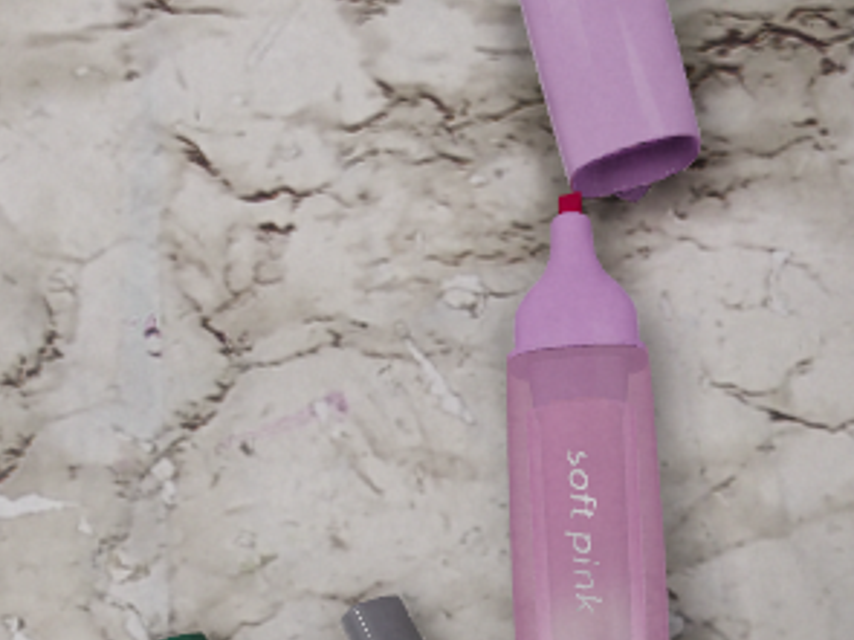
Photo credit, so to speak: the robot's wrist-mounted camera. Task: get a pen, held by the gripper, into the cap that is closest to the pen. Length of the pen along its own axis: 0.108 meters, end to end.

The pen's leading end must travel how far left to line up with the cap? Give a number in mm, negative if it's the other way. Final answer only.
-12.3

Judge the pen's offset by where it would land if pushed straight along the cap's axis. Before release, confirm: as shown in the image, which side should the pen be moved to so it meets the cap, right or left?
Right

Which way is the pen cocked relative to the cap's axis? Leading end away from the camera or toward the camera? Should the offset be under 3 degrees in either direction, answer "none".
Away

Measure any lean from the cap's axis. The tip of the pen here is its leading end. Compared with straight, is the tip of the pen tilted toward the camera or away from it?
The tip is tilted 9° away from the camera.

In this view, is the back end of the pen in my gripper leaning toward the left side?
Yes

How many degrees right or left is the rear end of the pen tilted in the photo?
11° left.

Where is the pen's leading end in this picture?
(569, 192)

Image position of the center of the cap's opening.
(635, 167)

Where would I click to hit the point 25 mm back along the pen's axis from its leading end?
(576, 329)

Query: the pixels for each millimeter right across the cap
5.8

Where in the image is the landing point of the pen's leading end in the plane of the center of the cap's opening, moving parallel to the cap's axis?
(568, 190)

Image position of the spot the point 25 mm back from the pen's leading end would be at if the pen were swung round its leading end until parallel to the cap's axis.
(607, 331)
